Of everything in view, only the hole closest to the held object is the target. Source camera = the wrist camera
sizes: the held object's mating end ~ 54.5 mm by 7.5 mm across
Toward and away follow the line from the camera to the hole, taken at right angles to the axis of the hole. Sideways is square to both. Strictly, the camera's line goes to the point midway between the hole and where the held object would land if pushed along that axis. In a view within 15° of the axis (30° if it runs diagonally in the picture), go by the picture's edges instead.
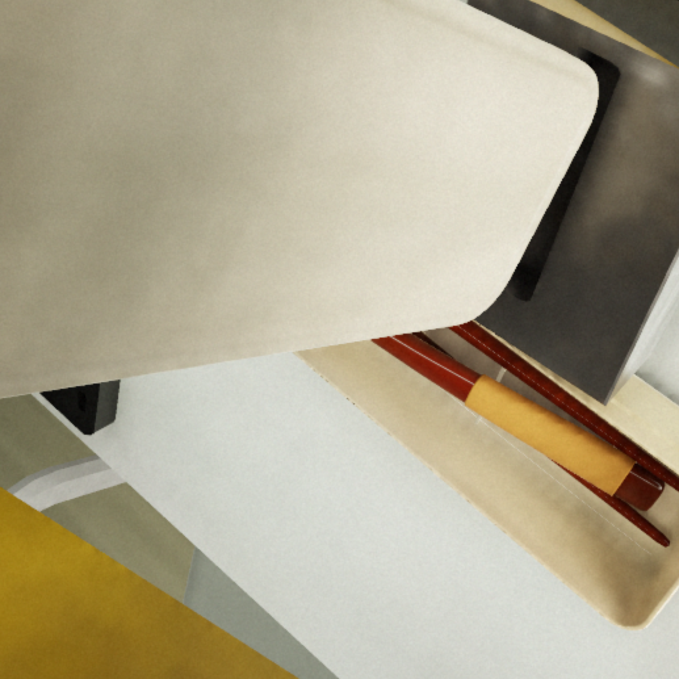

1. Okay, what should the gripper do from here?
Swing the held object's back end 14.9° down in the image and 8.2° away from the camera, pivoting on its leading end. Shift the held object 1.0 mm up in the image and 1.4 mm away from the camera. Then push it straight in.

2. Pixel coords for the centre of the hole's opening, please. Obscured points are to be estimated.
(551, 184)

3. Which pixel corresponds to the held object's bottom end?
(536, 197)

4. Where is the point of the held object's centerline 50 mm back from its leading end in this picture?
(375, 179)

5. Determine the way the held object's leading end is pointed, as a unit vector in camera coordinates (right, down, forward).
[0.52, 0.04, 0.85]

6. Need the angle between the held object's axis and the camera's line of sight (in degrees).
27.6°

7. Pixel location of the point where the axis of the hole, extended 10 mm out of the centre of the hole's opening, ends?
(528, 195)

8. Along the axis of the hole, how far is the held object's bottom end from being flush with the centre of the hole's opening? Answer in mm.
9.9 mm

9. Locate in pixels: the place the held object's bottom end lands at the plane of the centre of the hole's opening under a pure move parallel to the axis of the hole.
(559, 185)
